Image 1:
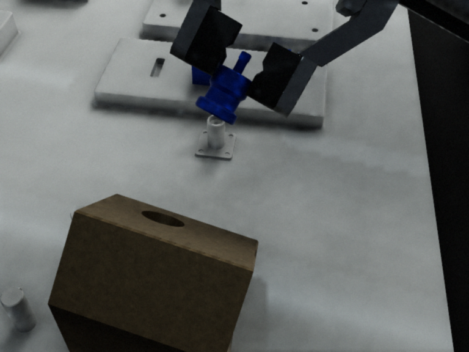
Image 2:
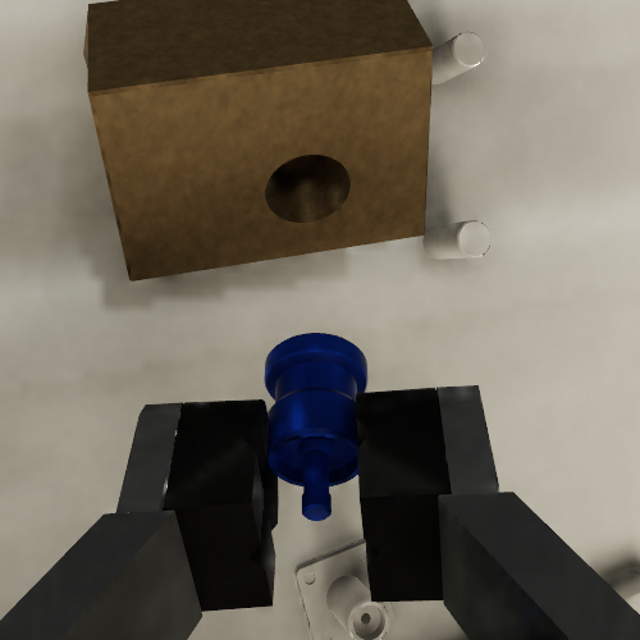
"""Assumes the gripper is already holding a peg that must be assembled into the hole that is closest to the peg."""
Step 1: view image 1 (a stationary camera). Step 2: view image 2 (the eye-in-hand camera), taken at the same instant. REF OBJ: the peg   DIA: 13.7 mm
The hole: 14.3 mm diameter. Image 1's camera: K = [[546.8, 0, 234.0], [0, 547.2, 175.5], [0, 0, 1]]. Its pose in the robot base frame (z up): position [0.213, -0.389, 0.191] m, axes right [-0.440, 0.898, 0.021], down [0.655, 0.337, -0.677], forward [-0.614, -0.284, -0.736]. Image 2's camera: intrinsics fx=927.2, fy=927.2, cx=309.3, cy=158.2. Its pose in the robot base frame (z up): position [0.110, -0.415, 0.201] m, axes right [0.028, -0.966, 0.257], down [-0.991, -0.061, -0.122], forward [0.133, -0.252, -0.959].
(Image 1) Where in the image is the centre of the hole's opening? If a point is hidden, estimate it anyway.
[163, 218]
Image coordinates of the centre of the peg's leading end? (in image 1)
[213, 115]
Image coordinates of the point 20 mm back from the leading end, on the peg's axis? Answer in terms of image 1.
[244, 58]
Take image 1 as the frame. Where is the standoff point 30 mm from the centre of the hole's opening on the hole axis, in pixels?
[190, 128]
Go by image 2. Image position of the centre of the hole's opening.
[308, 189]
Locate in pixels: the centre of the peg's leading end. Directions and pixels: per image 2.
[316, 364]
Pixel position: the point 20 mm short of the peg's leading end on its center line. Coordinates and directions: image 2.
[316, 501]
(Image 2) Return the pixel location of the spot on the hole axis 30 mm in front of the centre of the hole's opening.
[347, 323]
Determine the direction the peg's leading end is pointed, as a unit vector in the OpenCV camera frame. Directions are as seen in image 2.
[0.00, -0.63, 0.77]
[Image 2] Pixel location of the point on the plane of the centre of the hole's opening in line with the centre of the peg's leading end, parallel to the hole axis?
[274, 195]
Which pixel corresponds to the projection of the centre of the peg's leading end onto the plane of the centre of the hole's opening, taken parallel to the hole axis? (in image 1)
[179, 224]
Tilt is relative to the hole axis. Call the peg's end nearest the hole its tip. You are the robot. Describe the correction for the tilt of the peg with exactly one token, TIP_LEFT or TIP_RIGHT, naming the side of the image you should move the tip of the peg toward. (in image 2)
TIP_LEFT
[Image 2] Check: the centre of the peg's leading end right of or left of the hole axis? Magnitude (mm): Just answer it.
left, 5.6 mm
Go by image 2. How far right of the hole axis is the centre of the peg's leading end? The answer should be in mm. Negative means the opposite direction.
-5.6
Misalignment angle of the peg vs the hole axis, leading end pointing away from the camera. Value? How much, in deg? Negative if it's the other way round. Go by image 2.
0
